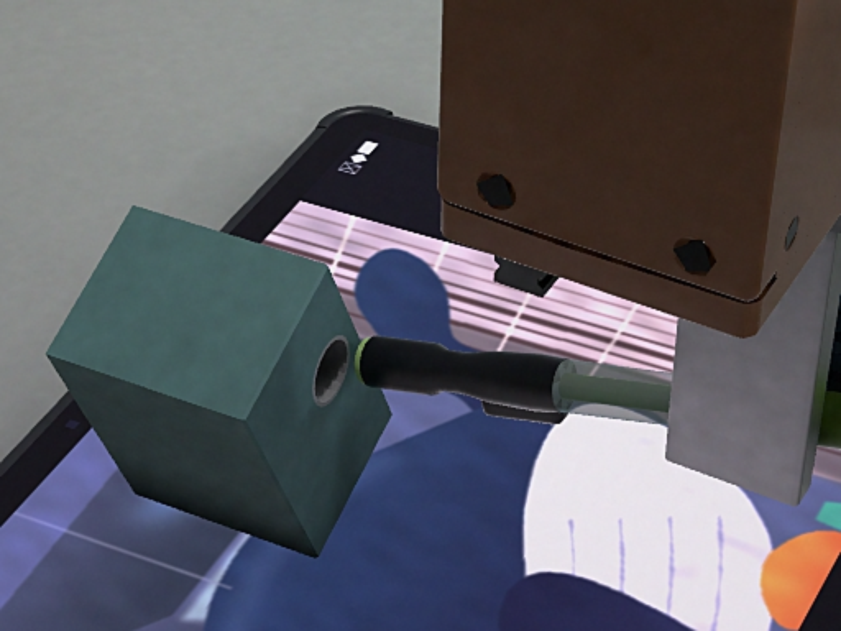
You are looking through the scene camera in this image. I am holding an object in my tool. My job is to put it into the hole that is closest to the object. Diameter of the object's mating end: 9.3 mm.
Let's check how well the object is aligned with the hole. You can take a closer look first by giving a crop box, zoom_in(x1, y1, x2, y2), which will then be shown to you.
zoom_in(230, 210, 530, 510)
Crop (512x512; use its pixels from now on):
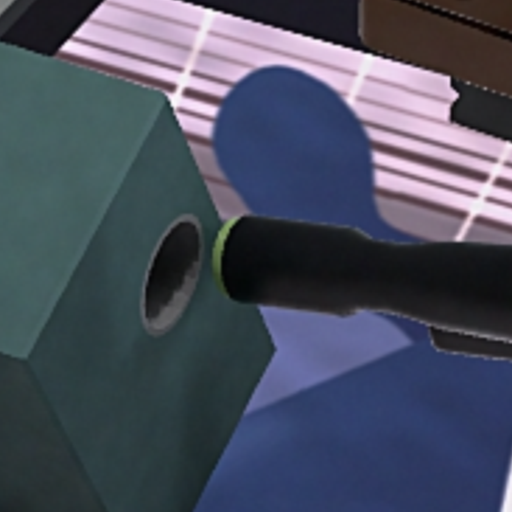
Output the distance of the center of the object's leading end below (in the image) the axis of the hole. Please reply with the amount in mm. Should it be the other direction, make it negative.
-3.7
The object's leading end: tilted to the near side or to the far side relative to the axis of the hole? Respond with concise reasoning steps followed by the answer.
If it were straight, the object would be seen about 67° from end-on
It's seen about 58° from end-on
Its back end leans 67 - 58 = 9° to the near side, so its leading end points to the far side
Answer: Far side
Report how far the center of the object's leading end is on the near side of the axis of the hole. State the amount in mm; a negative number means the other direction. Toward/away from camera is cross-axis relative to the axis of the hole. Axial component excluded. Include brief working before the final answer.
Leading end at x=233, y=257, hole at x=172, y=274
Gap along the axis ≈ 3.9 mm
Pushed straight in, it lands at x=201, y=247
Its miss has a component of 19.0 px to the far side
Scale that way ≈ 3.82 px/mm
Offset = 19.0 / 3.82 = 5.0 mm
Answer: -5.0
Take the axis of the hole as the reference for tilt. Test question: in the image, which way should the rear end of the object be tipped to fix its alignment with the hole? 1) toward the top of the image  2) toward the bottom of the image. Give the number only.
2
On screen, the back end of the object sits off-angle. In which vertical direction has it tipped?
Up
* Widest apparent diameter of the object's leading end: 88 px
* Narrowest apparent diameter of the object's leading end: 46 px
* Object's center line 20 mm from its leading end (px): x=396, y=278
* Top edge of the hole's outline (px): x=189, y=220
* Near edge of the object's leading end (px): x=210, y=250
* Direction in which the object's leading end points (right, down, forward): [-0.85, -0.10, 0.51]
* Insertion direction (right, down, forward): [-0.88, -0.27, 0.38]
